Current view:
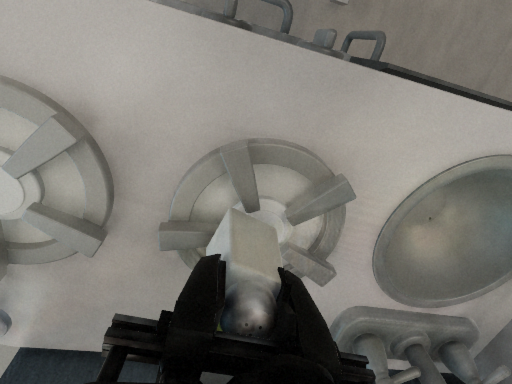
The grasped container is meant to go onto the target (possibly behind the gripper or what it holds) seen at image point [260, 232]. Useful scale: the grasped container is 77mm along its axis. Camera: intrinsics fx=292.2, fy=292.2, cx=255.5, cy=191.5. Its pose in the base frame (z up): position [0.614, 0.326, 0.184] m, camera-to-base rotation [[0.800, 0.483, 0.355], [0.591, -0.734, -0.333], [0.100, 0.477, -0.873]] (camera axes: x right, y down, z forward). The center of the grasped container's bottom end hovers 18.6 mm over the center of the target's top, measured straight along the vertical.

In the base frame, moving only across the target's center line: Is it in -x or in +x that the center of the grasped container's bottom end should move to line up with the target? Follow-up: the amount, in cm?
+x, 1.72 cm

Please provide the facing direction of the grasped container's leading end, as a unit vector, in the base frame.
[0.11, -0.12, -0.99]

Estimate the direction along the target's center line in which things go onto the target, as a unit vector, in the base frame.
[0.00, 0.00, -1.00]

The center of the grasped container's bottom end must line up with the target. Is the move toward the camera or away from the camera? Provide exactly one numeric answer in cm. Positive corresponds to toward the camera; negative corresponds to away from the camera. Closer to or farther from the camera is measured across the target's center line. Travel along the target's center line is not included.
-1.05

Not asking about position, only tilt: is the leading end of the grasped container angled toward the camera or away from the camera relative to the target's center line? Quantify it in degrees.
away, 9 degrees

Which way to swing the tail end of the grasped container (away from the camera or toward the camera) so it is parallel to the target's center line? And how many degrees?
away, 9 degrees

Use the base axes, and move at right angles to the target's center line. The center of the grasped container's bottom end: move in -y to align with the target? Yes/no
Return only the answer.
no

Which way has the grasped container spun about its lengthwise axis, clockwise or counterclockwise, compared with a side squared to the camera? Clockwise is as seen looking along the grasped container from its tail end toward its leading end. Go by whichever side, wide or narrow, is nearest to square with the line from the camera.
clockwise

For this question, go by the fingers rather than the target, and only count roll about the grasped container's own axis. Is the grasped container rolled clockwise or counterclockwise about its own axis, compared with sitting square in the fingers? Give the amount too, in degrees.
clockwise, 13 degrees

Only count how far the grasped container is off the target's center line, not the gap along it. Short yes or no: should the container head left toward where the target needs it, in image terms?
No

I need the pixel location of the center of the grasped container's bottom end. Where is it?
(241, 239)

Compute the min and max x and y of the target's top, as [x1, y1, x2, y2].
[235, 211, 285, 251]

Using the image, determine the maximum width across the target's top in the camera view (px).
50 px

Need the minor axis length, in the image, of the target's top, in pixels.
40 px

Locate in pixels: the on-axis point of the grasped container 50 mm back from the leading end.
(244, 288)

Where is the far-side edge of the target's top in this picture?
(263, 251)

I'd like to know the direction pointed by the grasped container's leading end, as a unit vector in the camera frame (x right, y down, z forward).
[-0.08, -0.33, 0.94]

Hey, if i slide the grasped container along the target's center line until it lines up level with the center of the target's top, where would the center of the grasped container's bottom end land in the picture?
(239, 223)

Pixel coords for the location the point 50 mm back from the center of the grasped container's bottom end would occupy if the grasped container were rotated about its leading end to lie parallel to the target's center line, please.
(247, 301)

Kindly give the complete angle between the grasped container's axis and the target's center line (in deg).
9 degrees
